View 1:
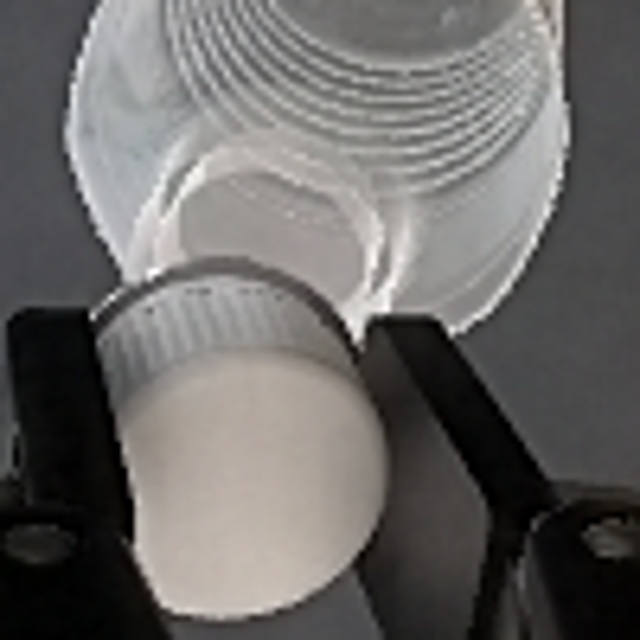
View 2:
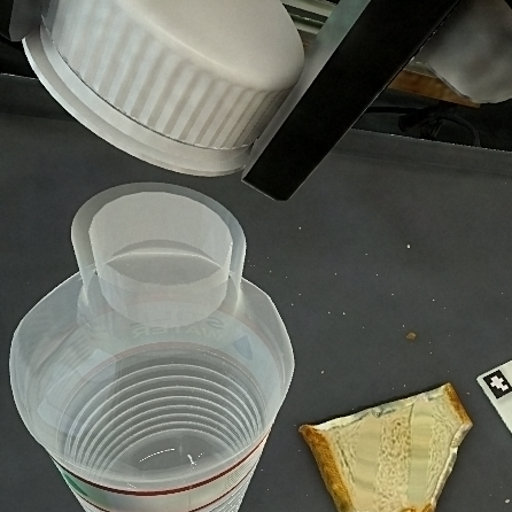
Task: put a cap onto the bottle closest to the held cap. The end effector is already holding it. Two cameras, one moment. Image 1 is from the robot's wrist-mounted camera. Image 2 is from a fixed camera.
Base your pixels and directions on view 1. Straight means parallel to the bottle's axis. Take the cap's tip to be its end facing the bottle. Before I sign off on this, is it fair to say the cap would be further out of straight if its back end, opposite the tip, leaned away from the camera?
No
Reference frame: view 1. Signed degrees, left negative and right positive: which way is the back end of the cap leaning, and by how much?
+18°
